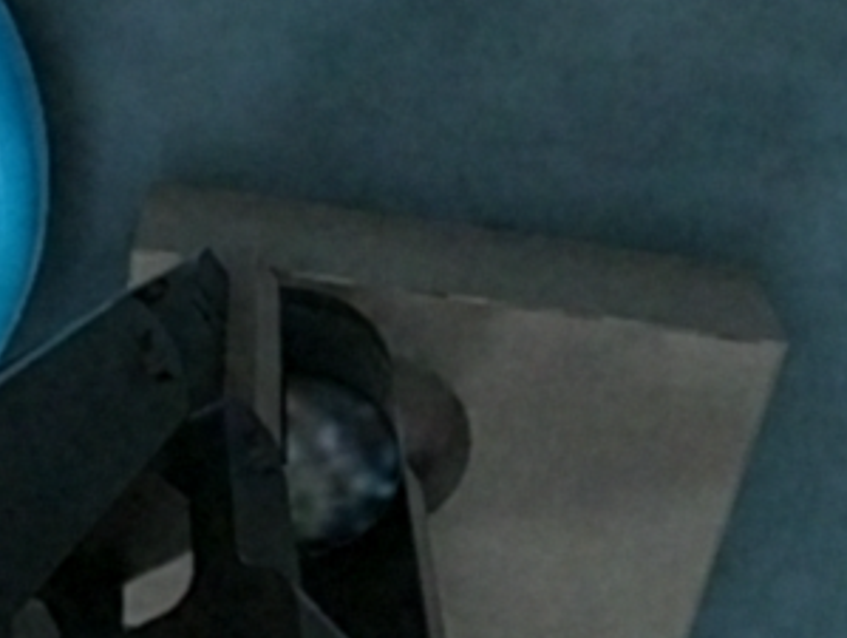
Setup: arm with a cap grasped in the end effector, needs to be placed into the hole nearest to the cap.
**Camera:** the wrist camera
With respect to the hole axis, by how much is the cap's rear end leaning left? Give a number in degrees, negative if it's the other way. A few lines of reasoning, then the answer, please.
Leading end at x=282, y=376
10 mm back along its center line: x=280, y=425
If it were straight, that would be at x=278, y=424
The difference has a component of 2.5 px right
At about 7.74 px/mm, that's 2.5 / 7.74 = 0.3 mm
Its rear end leans asin(0.3 / 10) = 2° that way, so its leading end points left
=> -2
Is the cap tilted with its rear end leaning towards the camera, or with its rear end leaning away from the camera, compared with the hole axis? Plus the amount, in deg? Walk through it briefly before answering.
Leading end at x=282, y=376
10 mm back along its center line: x=280, y=425
If it were straight, that would be at x=278, y=424
The difference has a component of 1.1 px away from the camera
At about 6.27 px/mm, that's 1.1 / 6.27 = 0.2 mm
Its rear end leans asin(0.2 / 10) = 1° that way, so its leading end points towards the camera
=> away, 1°
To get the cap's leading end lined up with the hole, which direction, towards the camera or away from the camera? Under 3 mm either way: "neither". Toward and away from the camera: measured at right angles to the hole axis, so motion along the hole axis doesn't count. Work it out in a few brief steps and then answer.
Leading end at x=282, y=376, hole at x=353, y=445
Gap along the axis ≈ 1.5 mm
Pushed straight in, it lands at x=283, y=370
Its miss has a component of 70.3 px towards the camera
Scale that way ≈ 5.89 px/mm
Offset = 70.3 / 5.89 = 11.9 mm
=> away
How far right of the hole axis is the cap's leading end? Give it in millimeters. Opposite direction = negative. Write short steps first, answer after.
Leading end at x=282, y=376, hole at x=353, y=445
Gap along the axis ≈ 1.5 mm
Pushed straight in, it lands at x=283, y=370
Its miss has a component of 74.4 px left
Scale that way ≈ 7.24 px/mm
Offset = 74.4 / 7.24 = 10.3 mm
=> -10.3
